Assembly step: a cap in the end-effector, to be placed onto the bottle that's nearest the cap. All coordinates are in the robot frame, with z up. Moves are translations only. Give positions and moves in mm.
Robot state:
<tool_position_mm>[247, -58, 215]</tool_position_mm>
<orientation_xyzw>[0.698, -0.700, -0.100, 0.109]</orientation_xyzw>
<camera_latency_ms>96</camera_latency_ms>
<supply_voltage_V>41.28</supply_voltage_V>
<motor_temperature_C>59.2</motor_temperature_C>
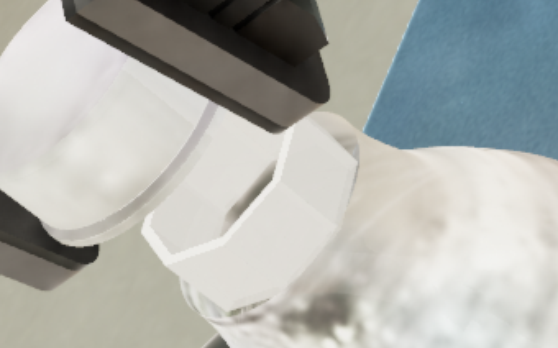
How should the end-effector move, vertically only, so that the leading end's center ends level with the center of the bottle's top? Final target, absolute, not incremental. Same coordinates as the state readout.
[247, -58, 202]

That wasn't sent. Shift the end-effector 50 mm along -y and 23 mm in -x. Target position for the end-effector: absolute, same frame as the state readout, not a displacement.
[224, -108, 215]
